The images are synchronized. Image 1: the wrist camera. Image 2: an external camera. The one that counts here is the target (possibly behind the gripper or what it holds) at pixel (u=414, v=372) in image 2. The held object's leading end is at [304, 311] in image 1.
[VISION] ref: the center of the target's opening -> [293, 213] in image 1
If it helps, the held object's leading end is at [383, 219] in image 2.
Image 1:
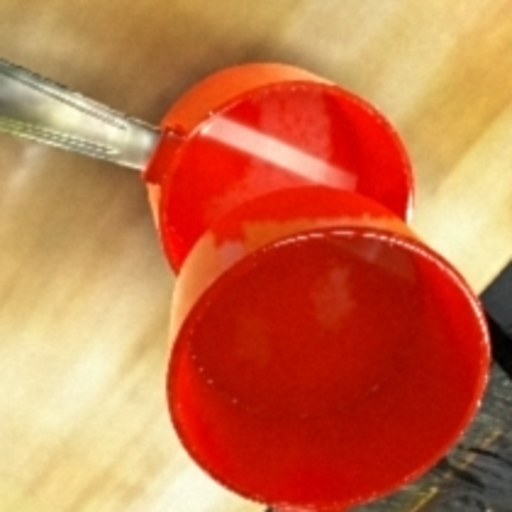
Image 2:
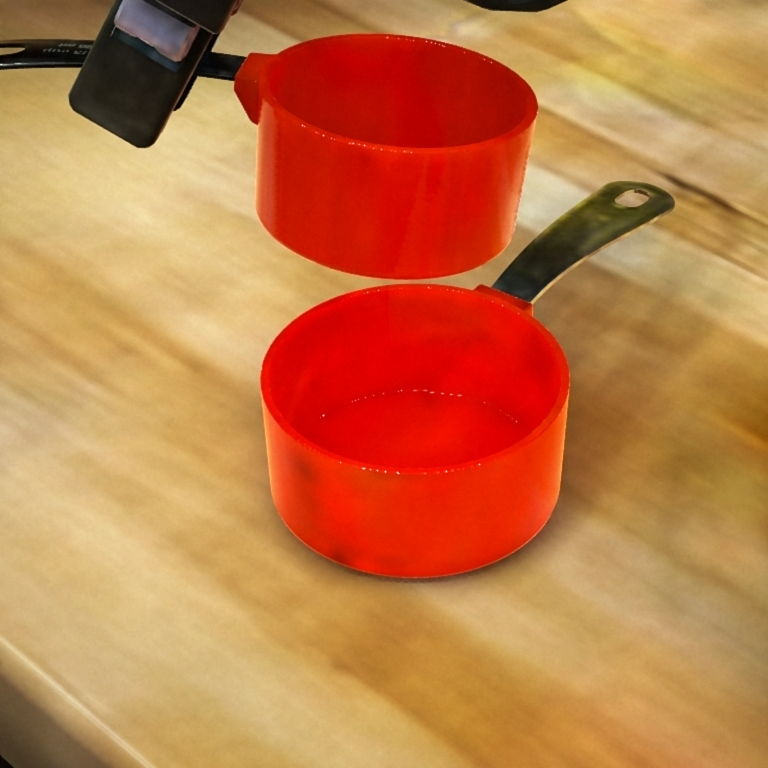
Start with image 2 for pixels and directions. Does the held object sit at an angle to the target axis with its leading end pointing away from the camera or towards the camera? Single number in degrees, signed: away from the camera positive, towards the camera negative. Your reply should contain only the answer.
-7
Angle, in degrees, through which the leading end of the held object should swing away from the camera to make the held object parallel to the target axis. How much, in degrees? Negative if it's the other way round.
7
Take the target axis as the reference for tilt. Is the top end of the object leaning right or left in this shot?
Right.
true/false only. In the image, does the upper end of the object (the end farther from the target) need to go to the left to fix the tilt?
true
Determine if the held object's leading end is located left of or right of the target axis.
Left
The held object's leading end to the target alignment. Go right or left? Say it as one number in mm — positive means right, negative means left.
6.9
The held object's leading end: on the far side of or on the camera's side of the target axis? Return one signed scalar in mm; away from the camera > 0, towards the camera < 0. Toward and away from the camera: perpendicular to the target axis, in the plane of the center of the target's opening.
9.6
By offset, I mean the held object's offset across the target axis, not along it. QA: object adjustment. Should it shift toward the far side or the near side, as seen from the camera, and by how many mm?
Near side, 9.6 mm
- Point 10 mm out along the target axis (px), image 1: [305, 228]
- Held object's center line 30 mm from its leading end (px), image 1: [334, 381]
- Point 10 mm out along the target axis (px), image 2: [414, 339]
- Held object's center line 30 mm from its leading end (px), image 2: [397, 99]
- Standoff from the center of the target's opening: 37.2 mm
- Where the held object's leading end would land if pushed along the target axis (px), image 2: [385, 348]
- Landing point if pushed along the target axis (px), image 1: [261, 242]
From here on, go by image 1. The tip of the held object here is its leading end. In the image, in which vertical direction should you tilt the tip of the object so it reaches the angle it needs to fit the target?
Up
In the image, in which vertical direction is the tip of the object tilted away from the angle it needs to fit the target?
Down
